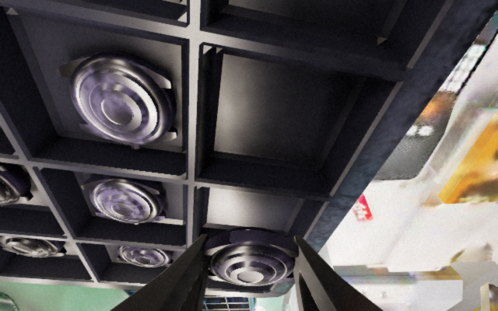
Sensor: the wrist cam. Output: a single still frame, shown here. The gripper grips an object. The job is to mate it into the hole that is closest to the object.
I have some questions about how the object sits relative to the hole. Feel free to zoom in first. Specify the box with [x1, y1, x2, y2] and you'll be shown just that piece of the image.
[140, 51, 400, 311]
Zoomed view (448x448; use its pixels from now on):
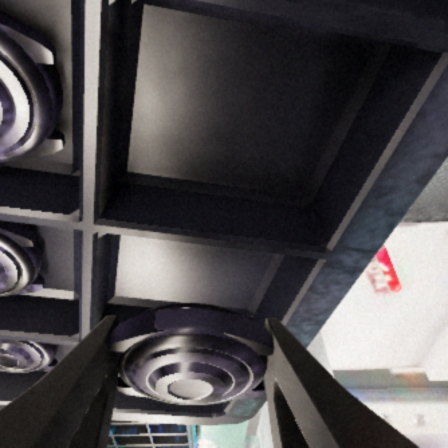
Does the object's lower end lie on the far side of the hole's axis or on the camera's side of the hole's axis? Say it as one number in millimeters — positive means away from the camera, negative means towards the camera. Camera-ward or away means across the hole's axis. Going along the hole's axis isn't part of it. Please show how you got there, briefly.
Leading end at [191, 341], hole at [193, 306]
Gap along the axis ≈ 19.1 mm
Pushed straight in, it lands at [190, 283]
Its miss has a component of 22.4 px towards the camera
Scale that way ≈ 1.82 px/mm
Offset = 22.4 / 1.82 = 12.3 mm
Answer: -12.3
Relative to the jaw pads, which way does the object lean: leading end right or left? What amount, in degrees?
0 degrees
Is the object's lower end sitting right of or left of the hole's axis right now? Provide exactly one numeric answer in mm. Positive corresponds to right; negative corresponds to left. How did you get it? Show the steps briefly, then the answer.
Leading end at [191, 341], hole at [193, 306]
Gap along the axis ≈ 19.1 mm
Pushed straight in, it lands at [190, 283]
Its miss has a component of 2.6 px left
Scale that way ≈ 3.06 px/mm
Offset = 2.6 / 3.06 = 0.8 mm
Answer: -0.8
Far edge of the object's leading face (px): [192, 374]
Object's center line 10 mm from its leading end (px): [190, 378]
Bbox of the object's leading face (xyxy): [120, 299, 263, 374]
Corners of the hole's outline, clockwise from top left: [94, 232], [324, 260], [264, 358], [90, 342]
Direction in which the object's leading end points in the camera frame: [0.02, -0.62, 0.78]
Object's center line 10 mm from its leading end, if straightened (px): [191, 378]
